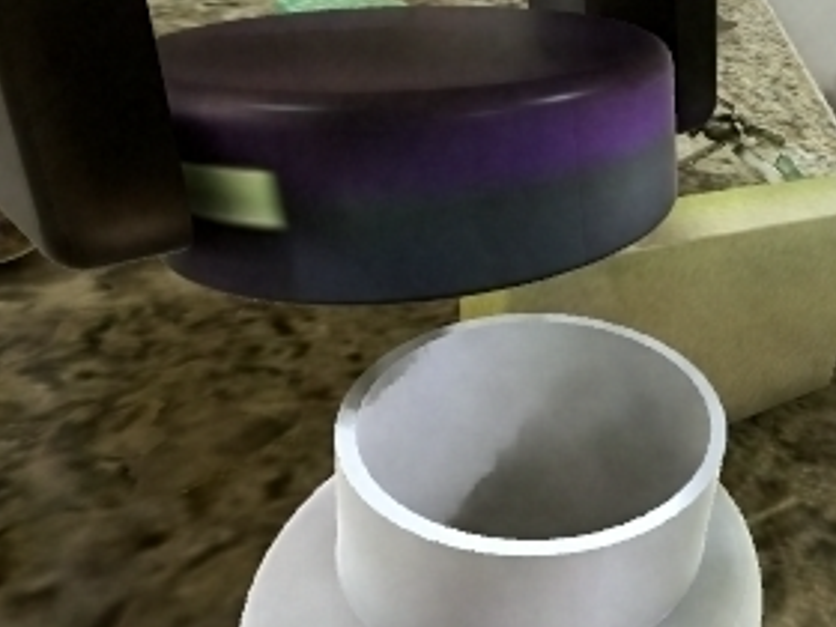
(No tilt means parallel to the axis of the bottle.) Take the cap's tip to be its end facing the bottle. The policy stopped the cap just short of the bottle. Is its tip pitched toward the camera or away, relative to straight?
Its tip is pitched toward the camera.

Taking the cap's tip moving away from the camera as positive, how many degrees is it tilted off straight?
-6°

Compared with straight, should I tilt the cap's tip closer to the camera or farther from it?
Farther from the camera.

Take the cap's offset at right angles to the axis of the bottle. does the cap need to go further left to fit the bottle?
no

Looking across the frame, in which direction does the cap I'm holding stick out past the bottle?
To the left.

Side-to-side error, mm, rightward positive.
-9.7 mm

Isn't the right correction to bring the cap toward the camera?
Yes

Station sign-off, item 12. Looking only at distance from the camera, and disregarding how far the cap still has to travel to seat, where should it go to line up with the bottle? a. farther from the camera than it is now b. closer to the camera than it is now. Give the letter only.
b

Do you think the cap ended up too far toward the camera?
No

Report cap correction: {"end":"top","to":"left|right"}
{"end":"top","to":"right"}

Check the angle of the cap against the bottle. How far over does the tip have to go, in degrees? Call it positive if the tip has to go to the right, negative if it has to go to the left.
-10°

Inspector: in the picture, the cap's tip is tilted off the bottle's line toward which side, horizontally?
Right
